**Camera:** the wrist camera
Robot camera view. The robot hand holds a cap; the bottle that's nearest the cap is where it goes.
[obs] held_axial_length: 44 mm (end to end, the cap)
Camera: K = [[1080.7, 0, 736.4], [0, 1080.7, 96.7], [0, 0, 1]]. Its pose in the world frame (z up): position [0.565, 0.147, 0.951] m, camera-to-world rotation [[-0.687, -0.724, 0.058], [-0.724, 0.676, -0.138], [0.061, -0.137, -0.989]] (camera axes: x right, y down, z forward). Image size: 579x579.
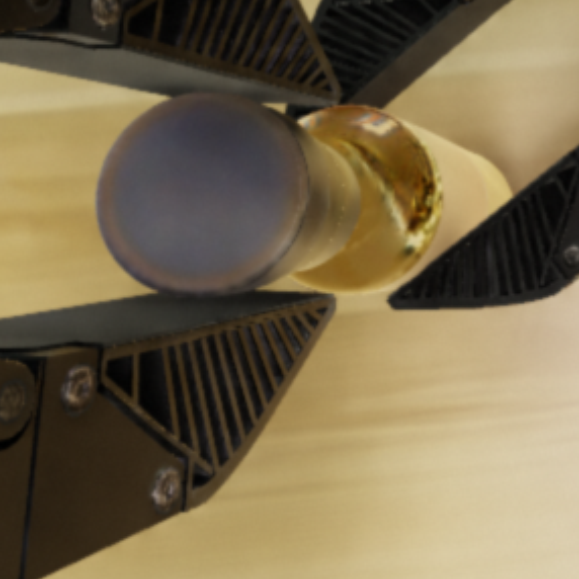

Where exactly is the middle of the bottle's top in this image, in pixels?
(306, 193)

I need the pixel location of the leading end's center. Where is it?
(293, 204)

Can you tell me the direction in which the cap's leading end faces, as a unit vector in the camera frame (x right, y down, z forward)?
[-0.08, 0.13, 0.99]

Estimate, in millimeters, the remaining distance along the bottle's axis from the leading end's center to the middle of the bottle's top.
12.5 mm

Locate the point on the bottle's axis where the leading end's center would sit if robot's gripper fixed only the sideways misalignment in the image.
(285, 190)

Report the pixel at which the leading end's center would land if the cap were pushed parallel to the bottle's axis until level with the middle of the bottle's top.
(313, 206)

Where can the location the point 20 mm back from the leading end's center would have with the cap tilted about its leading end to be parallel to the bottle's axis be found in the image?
(255, 200)

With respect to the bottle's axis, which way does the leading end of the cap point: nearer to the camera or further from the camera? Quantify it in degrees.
1° further

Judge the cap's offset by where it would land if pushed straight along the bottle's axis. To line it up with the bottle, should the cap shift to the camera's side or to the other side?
the other side

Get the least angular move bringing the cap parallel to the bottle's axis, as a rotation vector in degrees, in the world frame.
[-1, 1, 0]

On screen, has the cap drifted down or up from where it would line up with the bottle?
Down

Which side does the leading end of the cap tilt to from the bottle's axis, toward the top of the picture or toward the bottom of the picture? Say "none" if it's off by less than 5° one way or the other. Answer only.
none

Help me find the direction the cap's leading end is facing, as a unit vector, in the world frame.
[0.02, 0.01, -1.00]

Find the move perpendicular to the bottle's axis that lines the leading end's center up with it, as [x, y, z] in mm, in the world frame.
[3.2, -0.7, 0.0]
